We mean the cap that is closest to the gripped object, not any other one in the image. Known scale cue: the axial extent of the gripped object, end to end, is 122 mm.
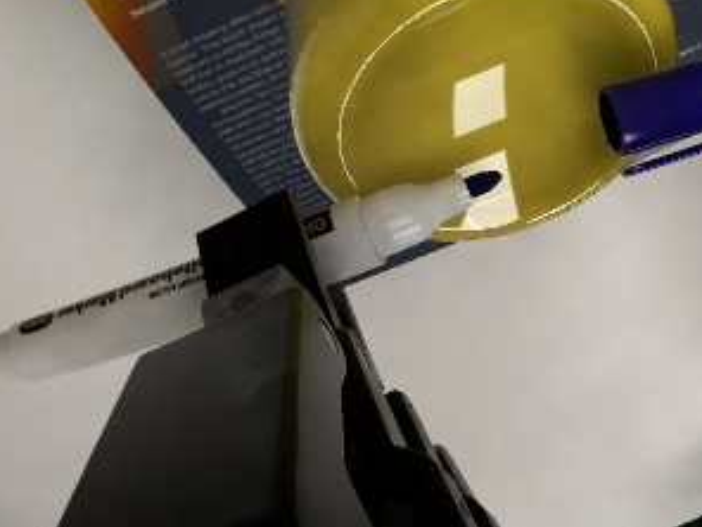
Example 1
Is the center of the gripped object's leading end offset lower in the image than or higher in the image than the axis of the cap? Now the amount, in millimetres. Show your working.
Leading end at (502, 174), cap at (610, 121)
Gap along the axis ≈ 25.3 mm
Pushed straight in, it lands at (620, 142)
Its miss has a component of 22.5 px down in the image
Scale that way ≈ 4.78 px/mm
Offset = 22.5 / 4.78 = 4.7 mm
Final answer: Lower, 4.7 mm

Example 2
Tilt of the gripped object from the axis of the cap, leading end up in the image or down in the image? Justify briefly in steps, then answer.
Leading end at (502, 174)
50 mm back along its center line: (274, 266)
If it were straight, that would be at (260, 230)
The difference has a component of 38.8 px down in the image
At about 4.92 px/mm, that's 38.8 / 4.92 = 7.9 mm
Its rear end leans asin(7.9 / 50) = 9° that way, so its leading end points up in the image
Final answer: Up

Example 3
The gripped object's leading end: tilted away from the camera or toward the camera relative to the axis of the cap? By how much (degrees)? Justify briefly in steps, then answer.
If it were straight, the gripped object would be seen about 84° from end-on
It's seen about 87° from end-on
Its rear end leans 87 - 84 = 3° away from the camera, so its leading end points toward the camera
Final answer: Toward, 3 degrees

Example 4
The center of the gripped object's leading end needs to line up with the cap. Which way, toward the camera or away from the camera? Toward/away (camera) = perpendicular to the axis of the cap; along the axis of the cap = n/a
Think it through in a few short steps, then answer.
Leading end at (502, 174), cap at (610, 121)
Gap along the axis ≈ 25.3 mm
Pushed straight in, it lands at (620, 142)
Its miss has a component of 4.4 px toward the camera
Scale that way ≈ 1.25 px/mm
Offset = 4.4 / 1.25 = 3.5 mm
Final answer: Away
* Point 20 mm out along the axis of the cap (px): (519, 146)
